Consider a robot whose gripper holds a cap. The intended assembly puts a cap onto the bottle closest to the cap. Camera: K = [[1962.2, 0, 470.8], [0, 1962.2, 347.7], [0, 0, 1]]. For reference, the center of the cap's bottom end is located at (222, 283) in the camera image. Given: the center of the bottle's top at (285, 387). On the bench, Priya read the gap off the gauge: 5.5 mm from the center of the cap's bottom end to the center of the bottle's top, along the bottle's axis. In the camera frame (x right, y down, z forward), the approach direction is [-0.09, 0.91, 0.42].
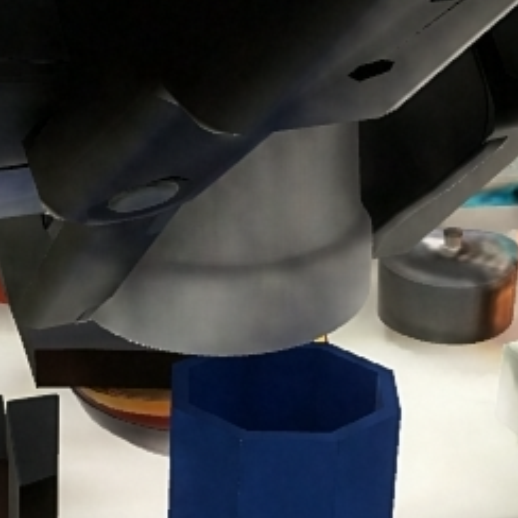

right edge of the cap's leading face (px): (370, 286)
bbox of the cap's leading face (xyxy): [72, 218, 370, 357]
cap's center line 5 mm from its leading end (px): (222, 231)
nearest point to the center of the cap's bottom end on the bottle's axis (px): (289, 327)
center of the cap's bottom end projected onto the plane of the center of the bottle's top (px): (220, 341)
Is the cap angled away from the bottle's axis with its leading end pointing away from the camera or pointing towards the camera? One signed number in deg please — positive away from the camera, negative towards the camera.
5
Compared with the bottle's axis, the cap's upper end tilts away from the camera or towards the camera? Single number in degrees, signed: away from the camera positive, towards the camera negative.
-5
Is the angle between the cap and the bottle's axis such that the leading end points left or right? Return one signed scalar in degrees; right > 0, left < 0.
2
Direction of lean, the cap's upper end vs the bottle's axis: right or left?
left
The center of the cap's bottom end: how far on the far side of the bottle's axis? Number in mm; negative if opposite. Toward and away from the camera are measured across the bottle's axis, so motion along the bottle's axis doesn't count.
8.5
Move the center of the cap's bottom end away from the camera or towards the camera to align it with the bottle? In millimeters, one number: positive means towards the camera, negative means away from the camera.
8.5
